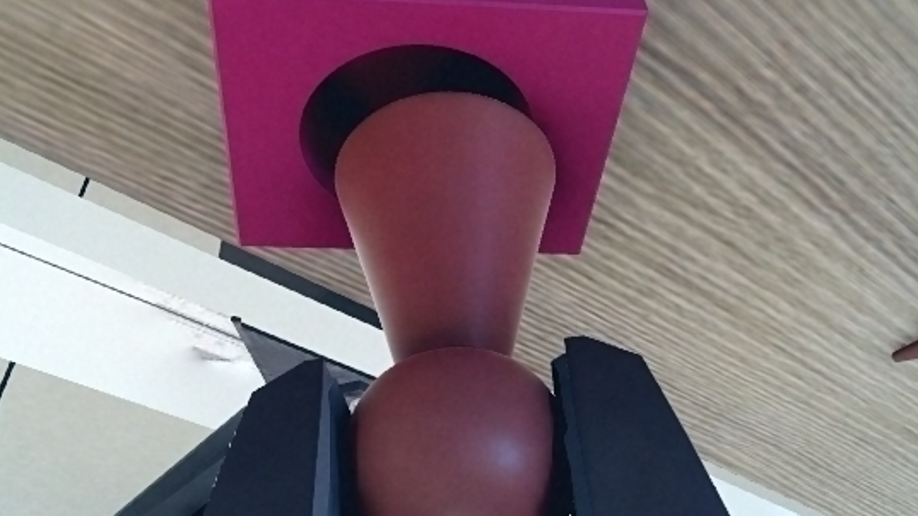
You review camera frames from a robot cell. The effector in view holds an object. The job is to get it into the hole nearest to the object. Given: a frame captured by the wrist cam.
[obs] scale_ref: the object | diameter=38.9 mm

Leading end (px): (445, 175)
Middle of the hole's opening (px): (417, 141)
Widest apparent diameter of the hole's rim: 235 px
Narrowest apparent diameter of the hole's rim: 177 px
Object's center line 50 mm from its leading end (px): (458, 421)
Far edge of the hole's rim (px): (422, 221)
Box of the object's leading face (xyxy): [335, 88, 553, 249]
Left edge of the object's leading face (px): (335, 180)
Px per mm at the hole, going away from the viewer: 4.3
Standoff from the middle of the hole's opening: 2 mm
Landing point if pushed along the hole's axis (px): (445, 167)
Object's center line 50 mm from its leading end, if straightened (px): (458, 423)
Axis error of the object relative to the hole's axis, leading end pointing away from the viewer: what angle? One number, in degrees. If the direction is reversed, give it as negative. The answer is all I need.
1
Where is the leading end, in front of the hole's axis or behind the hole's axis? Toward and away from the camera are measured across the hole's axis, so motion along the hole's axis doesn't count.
Behind
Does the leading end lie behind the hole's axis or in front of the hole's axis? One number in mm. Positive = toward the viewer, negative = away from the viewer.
-7
